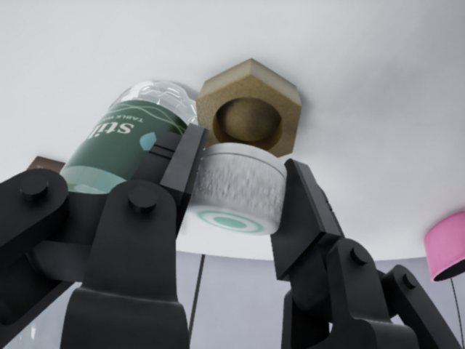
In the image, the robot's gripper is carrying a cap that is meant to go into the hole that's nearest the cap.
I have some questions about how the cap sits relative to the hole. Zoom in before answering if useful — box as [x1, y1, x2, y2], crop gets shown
[120, 20, 380, 280]
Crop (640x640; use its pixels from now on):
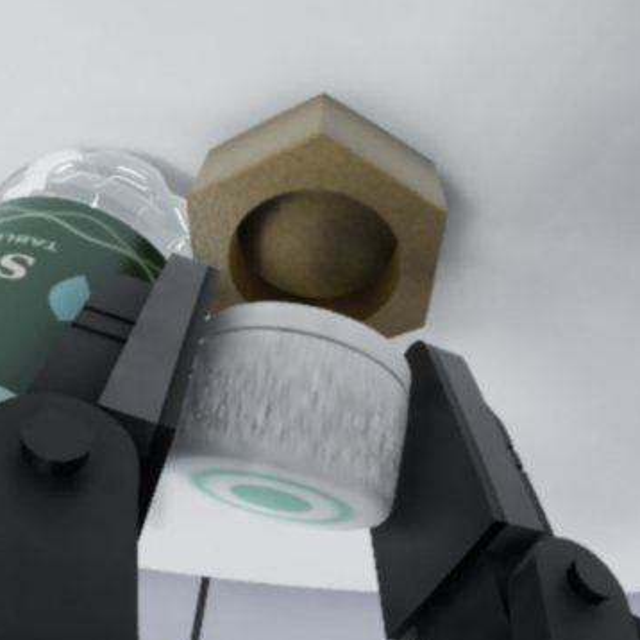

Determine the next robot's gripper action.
Swing the cap's rear end 7° right and 17° toward the camera, pivoting on its leading end. Shift the cap 10 mm away from the camera. Then guide it straight in.

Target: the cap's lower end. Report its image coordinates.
[302, 364]

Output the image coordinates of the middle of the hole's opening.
[314, 266]

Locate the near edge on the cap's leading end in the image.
[304, 302]

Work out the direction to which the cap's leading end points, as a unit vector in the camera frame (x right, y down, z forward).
[0.22, -0.87, 0.43]

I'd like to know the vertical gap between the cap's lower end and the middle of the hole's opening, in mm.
38 mm

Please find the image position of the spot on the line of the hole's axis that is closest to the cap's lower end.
[300, 412]

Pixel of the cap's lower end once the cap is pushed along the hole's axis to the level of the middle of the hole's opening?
[316, 222]

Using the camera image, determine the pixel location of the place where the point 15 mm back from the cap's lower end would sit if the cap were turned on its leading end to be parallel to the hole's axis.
[294, 451]

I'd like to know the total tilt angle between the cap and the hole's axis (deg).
18°
